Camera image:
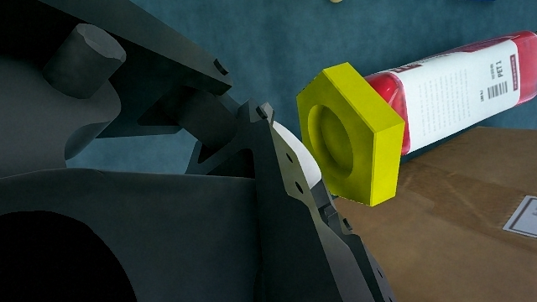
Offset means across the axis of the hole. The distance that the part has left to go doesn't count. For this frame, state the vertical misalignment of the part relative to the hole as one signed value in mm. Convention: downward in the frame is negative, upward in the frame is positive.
+2.7 mm
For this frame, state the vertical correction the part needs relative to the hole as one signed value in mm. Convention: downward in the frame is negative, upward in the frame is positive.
-2.7 mm
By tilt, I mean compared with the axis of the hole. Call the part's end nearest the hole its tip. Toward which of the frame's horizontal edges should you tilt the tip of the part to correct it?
Toward the bottom edge
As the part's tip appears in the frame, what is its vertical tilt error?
Tip tilted up
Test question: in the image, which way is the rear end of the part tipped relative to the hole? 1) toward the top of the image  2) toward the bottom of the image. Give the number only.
2
